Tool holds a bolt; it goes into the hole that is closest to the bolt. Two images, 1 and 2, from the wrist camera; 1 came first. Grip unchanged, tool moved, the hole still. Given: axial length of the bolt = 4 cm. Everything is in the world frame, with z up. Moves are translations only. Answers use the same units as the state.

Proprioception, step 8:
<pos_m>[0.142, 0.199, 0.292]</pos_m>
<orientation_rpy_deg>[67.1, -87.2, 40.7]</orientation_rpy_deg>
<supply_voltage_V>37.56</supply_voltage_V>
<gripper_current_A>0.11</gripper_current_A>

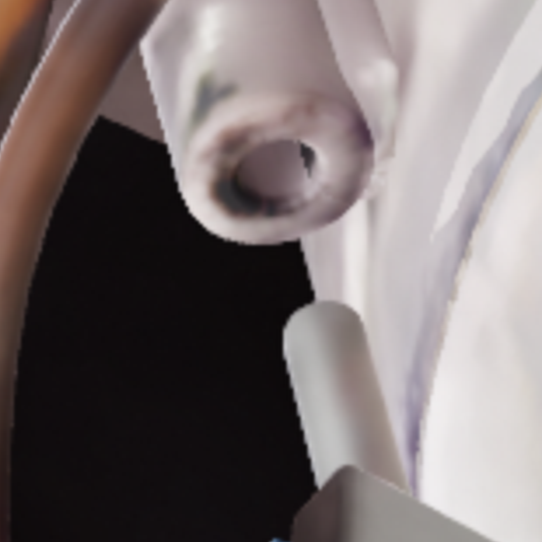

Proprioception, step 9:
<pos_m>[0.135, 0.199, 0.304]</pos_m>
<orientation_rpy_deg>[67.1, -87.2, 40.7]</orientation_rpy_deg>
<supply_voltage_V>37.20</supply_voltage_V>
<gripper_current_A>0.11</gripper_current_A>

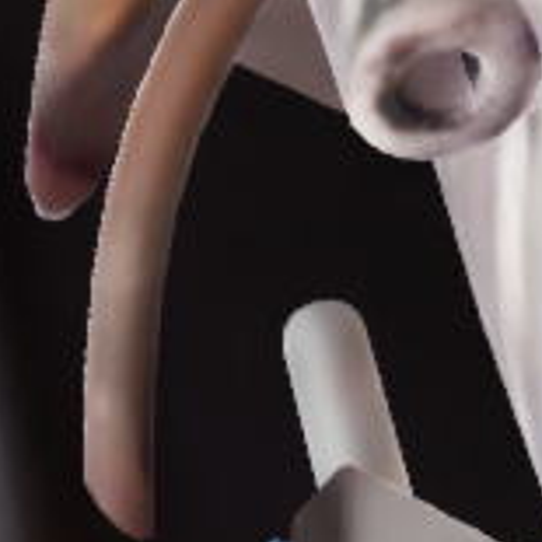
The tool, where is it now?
[0.135, 0.199, 0.304]
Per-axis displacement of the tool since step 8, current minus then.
[-0.007, 0.000, 0.012]
